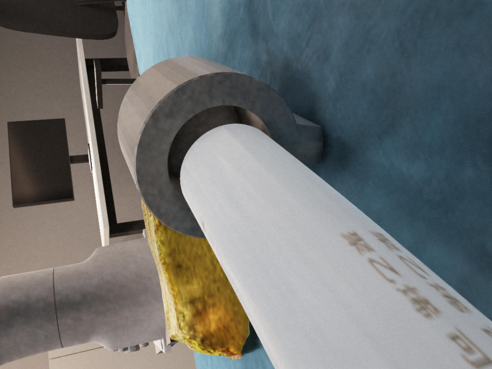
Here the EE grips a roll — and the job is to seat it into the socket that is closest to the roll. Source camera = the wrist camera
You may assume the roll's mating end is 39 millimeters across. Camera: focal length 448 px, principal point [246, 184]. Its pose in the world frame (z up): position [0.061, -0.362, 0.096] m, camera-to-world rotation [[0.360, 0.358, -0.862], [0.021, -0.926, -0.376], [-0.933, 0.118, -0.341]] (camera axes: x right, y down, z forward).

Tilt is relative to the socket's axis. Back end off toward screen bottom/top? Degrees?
Toward screen bottom, 3°

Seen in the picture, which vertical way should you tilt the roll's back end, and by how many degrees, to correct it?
Up, 3°

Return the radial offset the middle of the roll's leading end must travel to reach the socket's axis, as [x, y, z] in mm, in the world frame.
[0.0, 2.0, 0.5]

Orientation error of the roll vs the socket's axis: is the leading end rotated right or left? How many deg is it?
Right, 1°

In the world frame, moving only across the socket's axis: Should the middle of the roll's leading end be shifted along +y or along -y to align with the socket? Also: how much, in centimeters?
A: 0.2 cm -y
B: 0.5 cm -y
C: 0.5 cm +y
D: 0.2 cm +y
D

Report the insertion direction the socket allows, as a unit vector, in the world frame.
[-1.00, 0.00, 0.00]

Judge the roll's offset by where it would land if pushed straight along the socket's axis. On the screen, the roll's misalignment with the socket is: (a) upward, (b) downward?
(b) downward

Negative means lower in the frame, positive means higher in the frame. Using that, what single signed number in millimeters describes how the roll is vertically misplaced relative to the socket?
-2 mm

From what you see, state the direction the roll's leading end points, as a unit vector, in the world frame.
[-1.00, 0.06, -0.02]
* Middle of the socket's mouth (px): [222, 161]
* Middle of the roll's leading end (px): [229, 171]
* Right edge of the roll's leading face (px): [276, 165]
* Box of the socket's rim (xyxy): [167, 105, 273, 212]
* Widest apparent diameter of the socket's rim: 112 px
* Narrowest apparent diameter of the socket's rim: 101 px
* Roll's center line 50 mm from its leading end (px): [285, 240]
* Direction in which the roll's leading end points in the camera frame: [-0.34, -0.41, 0.84]
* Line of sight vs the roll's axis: 30°

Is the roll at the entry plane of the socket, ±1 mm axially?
No
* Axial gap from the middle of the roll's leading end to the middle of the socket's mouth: 0.6 cm
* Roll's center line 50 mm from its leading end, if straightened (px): [288, 231]
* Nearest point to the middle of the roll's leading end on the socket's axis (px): [228, 166]
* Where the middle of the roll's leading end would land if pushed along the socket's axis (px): [224, 166]
